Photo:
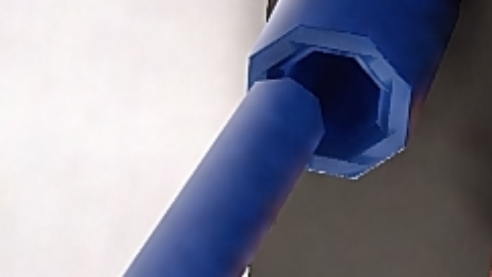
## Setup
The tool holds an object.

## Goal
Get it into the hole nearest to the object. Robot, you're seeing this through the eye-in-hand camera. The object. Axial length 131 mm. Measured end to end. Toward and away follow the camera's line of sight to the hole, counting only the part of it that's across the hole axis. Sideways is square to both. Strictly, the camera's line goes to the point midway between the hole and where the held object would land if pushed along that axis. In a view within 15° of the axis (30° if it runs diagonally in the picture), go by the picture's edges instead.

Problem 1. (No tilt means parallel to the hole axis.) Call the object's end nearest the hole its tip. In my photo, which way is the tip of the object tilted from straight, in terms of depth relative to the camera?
Away from the camera
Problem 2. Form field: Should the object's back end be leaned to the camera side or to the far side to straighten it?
The back end should be leaned 11° to the far side.
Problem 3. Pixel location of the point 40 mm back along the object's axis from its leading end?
(196, 254)
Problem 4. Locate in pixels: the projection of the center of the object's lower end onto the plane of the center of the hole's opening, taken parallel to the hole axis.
(293, 97)
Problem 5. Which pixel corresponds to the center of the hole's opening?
(327, 103)
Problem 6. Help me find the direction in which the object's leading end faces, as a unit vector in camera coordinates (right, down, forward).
[0.20, -0.41, 0.89]
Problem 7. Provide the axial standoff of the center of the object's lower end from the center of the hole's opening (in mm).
2.9 mm
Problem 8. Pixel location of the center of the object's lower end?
(286, 110)
